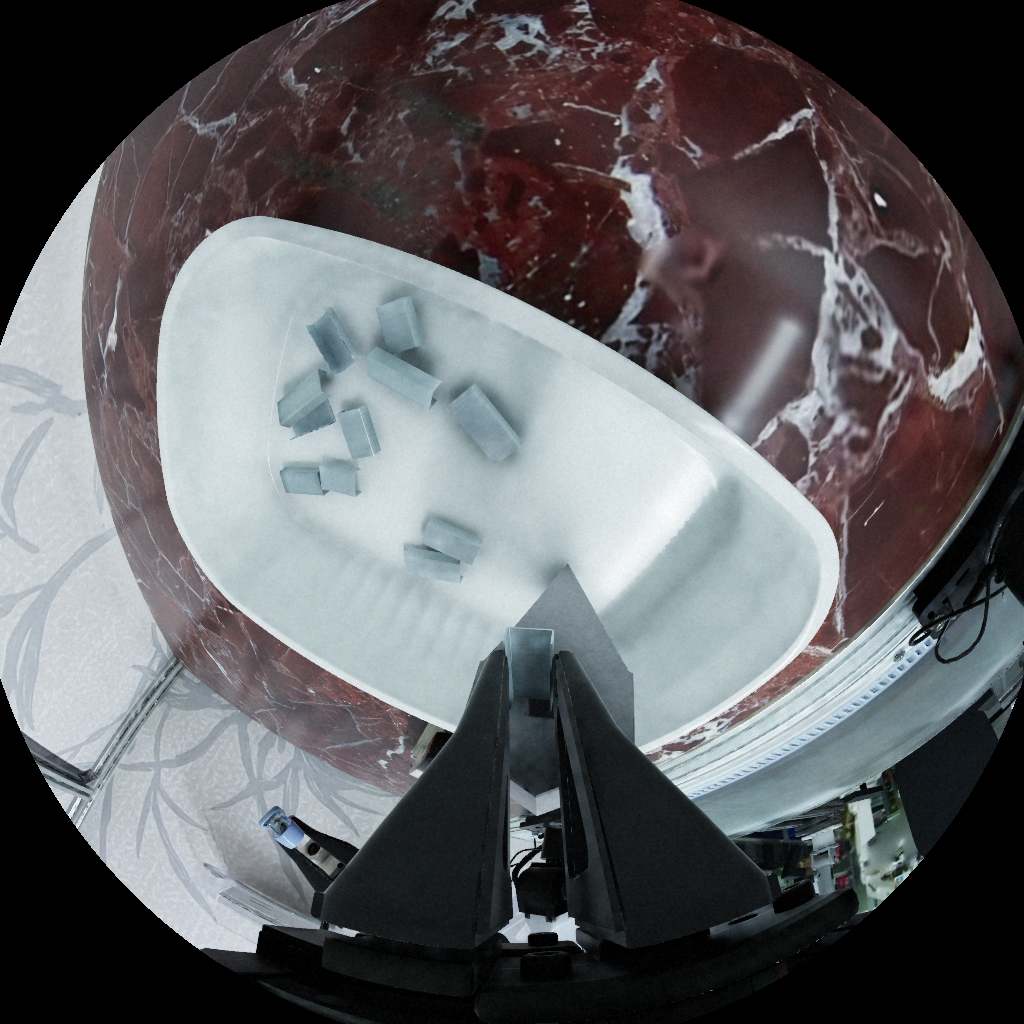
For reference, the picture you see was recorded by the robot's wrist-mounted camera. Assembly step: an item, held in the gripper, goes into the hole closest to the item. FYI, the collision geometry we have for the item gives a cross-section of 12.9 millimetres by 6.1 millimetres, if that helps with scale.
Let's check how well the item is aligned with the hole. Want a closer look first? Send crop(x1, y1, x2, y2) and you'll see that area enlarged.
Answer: crop(450, 600, 620, 770)
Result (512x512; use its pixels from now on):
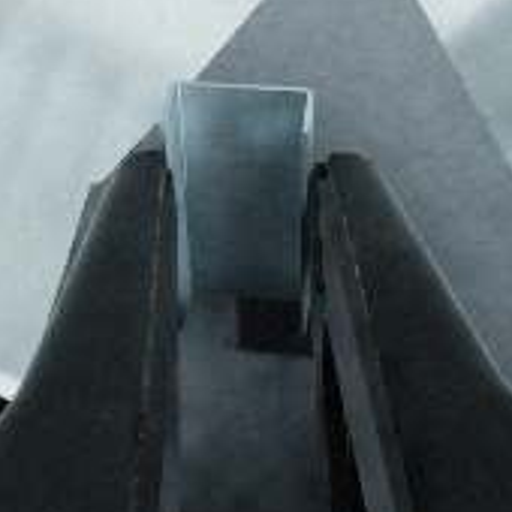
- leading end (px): (244, 315)
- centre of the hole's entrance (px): (302, 320)
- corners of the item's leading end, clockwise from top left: (188, 288), (310, 298), (304, 342), (177, 331)
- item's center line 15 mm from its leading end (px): (241, 218)
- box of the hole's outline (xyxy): [221, 279, 380, 362]
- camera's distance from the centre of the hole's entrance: 12.3 cm
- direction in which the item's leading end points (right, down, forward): [0.05, 0.93, 0.36]
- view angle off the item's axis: 39 deg
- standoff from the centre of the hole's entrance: 2.1 mm
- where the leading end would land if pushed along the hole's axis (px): (245, 324)
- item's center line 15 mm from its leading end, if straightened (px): (240, 238)
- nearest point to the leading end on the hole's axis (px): (302, 311)
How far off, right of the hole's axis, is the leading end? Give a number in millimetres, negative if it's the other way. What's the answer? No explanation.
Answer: -6.0
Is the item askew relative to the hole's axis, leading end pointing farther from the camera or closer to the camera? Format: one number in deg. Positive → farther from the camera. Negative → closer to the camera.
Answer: -10
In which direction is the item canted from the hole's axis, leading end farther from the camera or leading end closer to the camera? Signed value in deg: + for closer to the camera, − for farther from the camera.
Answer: 10
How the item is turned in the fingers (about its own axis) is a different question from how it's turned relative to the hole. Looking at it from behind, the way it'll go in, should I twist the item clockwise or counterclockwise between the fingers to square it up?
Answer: counterclockwise
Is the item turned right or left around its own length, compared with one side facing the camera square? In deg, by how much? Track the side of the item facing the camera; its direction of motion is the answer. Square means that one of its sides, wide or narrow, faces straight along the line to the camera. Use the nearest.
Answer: 9 deg left
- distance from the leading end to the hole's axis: 6.0 mm
